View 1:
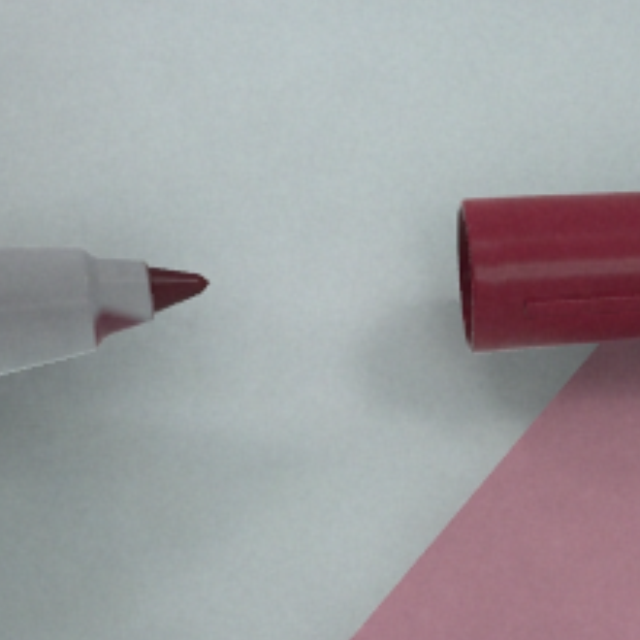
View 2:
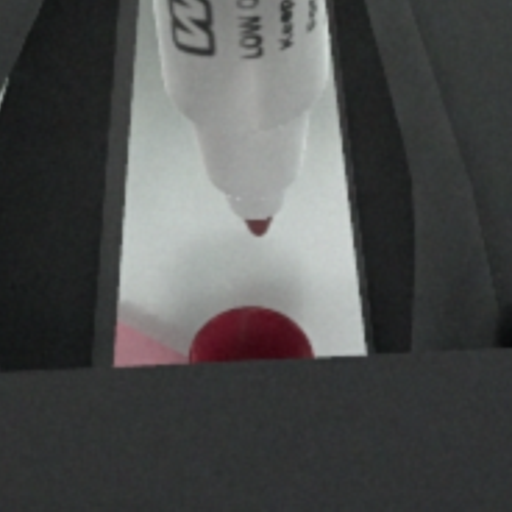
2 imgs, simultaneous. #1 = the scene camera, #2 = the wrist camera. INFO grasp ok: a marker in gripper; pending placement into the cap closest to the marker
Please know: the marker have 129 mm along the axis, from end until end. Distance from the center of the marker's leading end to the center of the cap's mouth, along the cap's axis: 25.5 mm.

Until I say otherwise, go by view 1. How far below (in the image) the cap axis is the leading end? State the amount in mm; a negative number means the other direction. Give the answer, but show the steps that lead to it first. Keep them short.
Leading end at (210, 282), cap at (465, 276)
Gap along the axis ≈ 25.5 mm
Pushed straight in, it lands at (465, 266)
Its miss has a component of 10.2 px up in the image
Scale that way ≈ 9.99 px/mm
Offset = 10.2 / 9.99 = 1.0 mm
Answer: -1.0
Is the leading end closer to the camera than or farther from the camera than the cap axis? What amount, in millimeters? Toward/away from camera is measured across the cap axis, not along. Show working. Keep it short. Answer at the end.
View 1: leading end at (210, 282), cap at (465, 276)
View 2: leading end at (259, 235), cap at (251, 358)
Let g be the gap along the axis, d the offset away from view 1's camera, and s the offset downward in view 1
s ≈ -1.0 mm
In view 1 it looks 25.2 mm out along the axis: 1.0 g + 0.08 d = 25.2
In view 2 it looks 12.8 mm out along the axis: 0.57 g + 0.67 d + 0.48 s = 12.8
Solving: g = 25.3 mm, d = -1.7 mm
Answer: 1.7 mm closer
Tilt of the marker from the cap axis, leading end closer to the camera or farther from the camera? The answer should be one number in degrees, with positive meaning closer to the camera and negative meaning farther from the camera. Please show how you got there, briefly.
If it were straight, the marker would be seen about 91° from end-on
It's seen about 87° from end-on
Its back end leans 91 - 87 = 4° closer to the camera, so its leading end points farther from the camera
Answer: -4
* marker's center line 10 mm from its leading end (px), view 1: (110, 295)
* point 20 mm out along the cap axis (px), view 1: (266, 289)
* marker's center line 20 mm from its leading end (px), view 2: (249, 109)
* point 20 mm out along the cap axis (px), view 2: (260, 252)
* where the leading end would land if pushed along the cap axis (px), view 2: (249, 373)
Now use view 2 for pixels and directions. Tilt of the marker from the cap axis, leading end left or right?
right
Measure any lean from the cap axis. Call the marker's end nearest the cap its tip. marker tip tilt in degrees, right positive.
6
